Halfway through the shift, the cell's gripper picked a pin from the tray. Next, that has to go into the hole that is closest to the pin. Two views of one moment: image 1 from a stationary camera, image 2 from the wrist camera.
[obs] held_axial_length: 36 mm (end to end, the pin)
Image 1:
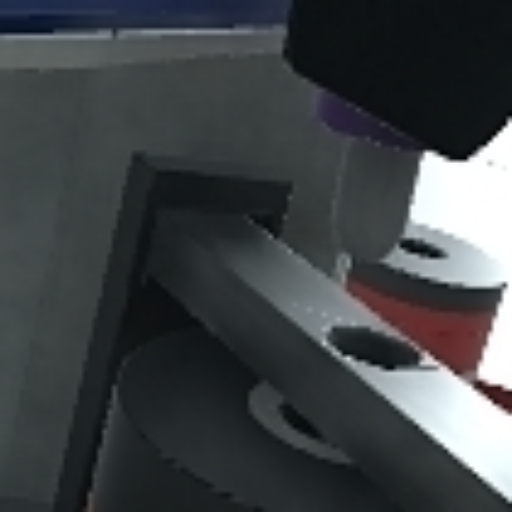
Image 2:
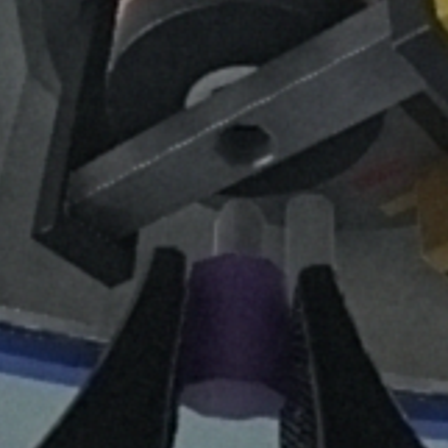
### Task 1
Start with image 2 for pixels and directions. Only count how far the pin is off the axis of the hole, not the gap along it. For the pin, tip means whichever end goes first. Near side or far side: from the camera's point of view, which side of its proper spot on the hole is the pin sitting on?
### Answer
Far side

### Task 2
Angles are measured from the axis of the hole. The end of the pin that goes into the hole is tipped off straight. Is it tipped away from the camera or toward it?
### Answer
toward

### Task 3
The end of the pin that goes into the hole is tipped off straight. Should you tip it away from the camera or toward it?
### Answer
away

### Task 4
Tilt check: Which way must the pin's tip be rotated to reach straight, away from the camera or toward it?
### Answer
The tip must be rotated 4° away from the camera.
